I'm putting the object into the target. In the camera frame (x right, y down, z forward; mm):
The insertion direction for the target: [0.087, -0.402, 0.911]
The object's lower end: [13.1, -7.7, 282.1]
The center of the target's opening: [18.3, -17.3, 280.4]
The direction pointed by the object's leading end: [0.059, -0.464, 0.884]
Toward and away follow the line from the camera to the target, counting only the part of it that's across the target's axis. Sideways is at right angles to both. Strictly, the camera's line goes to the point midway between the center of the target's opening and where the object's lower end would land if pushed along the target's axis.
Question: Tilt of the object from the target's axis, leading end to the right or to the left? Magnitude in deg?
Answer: left, 2 degrees
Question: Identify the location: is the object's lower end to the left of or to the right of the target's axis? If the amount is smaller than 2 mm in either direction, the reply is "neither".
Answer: left
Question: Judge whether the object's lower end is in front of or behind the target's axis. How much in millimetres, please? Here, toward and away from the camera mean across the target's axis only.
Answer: behind, 9.8 mm
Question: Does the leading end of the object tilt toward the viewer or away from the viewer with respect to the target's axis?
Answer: toward
